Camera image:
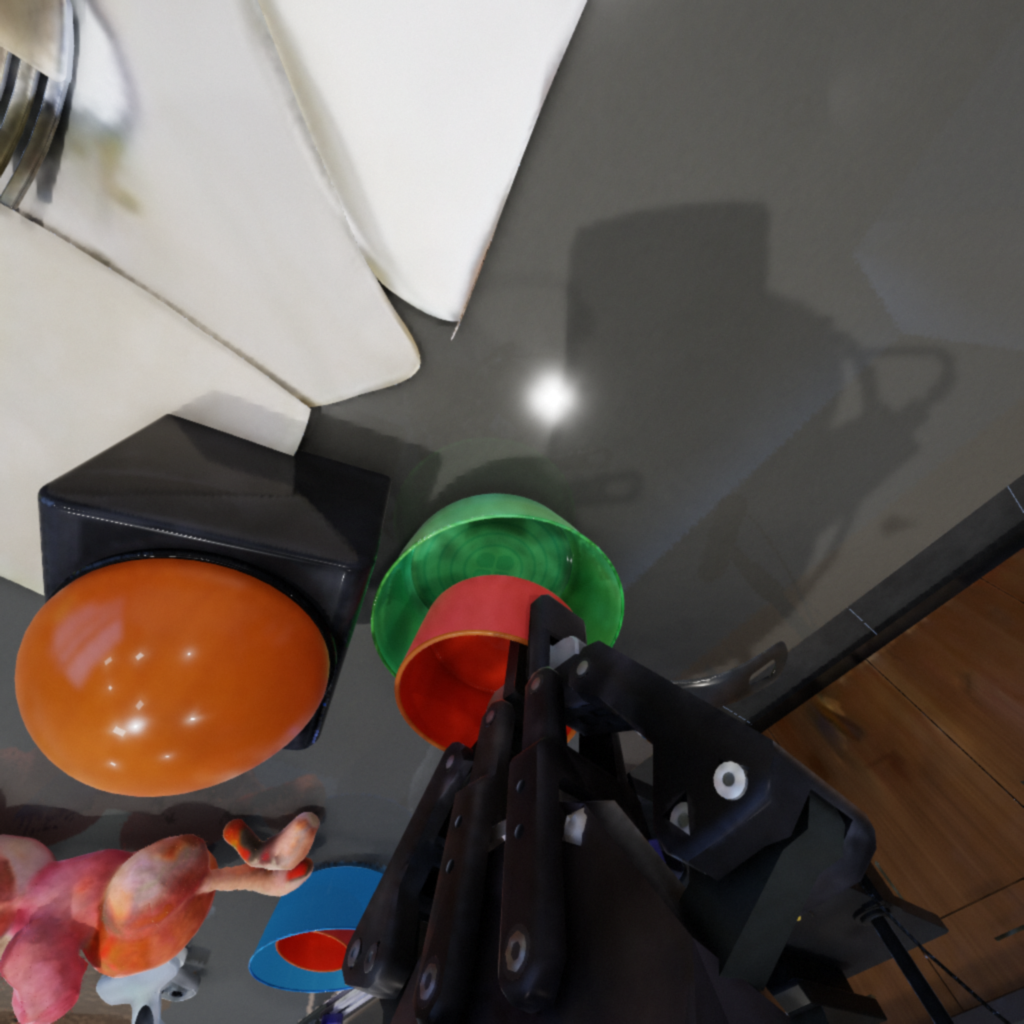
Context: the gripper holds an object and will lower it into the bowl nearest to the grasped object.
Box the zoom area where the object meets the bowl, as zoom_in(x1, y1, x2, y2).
zoom_in(300, 350, 810, 860)
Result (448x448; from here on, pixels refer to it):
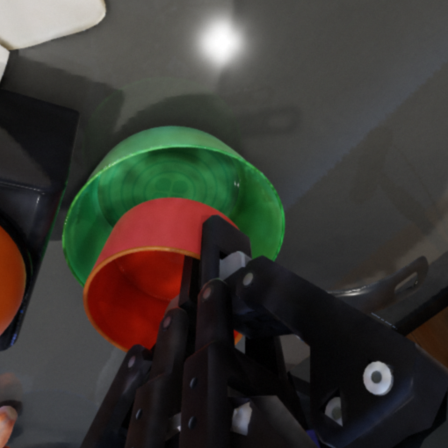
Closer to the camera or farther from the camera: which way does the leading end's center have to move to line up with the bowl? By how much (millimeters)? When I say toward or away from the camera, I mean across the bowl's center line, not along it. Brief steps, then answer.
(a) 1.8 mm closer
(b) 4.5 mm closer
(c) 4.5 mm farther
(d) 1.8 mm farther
Leading end at (181, 250), bowl at (177, 241)
Gap along the axis ≈ 11.3 mm
Pushed straight in, it lands at (179, 235)
Its miss has a component of 6.4 px closer to the camera
Scale that way ≈ 1.43 px/mm
Offset = 6.4 / 1.43 = 4.5 mm
So: c
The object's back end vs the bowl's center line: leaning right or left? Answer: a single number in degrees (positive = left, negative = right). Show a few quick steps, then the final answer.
Leading end at (181, 250)
30 mm back along its center line: (171, 299)
If it were straight, that would be at (189, 298)
The difference has a component of 18.1 px left
At about 2.28 px/mm, that's 18.1 / 2.28 = 7.9 mm
Its back end leans asin(7.9 / 30) = 15° that way, so its leading end points right
So: 15
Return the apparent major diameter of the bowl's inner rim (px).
217 px
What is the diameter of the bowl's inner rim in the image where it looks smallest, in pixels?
166 px
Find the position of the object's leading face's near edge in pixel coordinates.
(173, 195)
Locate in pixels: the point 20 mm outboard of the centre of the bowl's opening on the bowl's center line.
(181, 270)
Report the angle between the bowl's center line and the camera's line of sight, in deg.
43°
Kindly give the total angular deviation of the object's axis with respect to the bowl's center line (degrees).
15°
